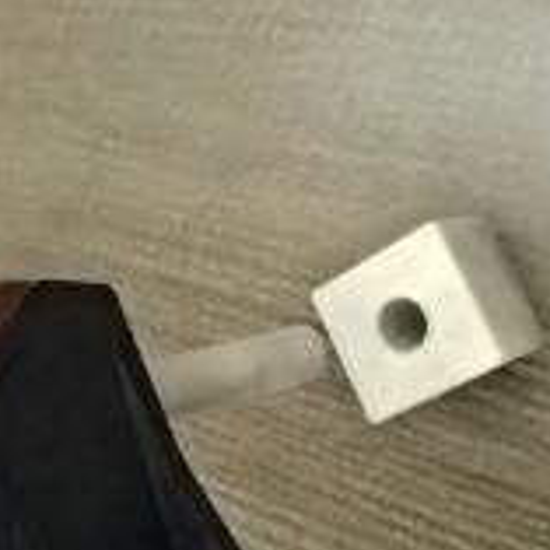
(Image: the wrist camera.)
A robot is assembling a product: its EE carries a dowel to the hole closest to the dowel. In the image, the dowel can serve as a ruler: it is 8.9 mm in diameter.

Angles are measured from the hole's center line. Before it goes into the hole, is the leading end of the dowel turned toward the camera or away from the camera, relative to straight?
toward

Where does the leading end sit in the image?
[306, 352]

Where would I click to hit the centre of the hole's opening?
[401, 325]

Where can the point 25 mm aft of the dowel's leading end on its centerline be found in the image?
[184, 384]

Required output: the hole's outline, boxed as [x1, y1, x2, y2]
[376, 297, 426, 352]

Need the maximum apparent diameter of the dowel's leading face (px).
57 px

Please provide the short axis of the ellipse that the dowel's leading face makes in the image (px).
40 px

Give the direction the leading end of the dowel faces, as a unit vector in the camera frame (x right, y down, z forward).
[0.79, -0.12, 0.60]

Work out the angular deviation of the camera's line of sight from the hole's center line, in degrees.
25.2°

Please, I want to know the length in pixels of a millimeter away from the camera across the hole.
4.9

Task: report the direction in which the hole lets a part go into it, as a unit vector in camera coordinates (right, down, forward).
[0.62, -0.05, 0.78]

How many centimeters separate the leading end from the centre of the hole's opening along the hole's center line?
3.6 cm

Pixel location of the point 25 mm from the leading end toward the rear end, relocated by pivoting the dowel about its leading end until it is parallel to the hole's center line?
[216, 376]

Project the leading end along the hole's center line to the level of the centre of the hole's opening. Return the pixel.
[401, 324]
